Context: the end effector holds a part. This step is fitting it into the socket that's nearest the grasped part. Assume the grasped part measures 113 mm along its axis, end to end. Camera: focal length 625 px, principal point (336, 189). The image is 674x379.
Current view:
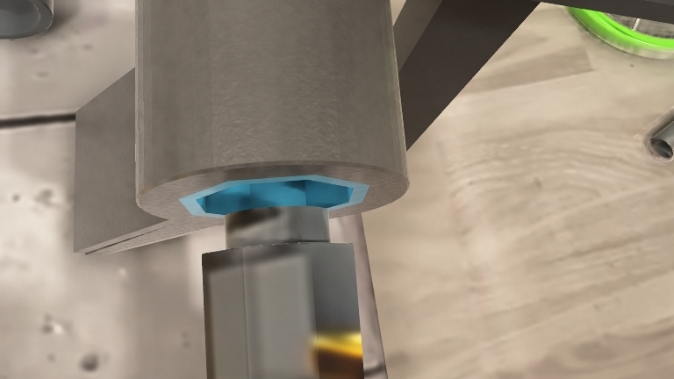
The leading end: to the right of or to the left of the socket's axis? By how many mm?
0 mm
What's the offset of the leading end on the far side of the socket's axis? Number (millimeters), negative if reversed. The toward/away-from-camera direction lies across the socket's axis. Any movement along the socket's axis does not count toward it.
0
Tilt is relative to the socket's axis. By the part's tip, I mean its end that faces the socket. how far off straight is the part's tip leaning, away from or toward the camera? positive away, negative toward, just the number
-5°
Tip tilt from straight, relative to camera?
5° toward the camera.
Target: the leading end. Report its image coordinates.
(276, 213)
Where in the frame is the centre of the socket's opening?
(276, 201)
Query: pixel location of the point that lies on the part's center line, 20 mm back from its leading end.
(282, 311)
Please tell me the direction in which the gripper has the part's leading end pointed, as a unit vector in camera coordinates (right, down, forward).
[-0.07, -0.99, 0.15]
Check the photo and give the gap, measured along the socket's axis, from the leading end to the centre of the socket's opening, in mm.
3 mm
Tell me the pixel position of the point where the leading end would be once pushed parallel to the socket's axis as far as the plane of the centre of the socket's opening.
(275, 201)
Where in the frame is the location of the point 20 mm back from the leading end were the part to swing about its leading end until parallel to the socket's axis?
(282, 311)
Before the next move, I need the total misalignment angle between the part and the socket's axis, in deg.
5°
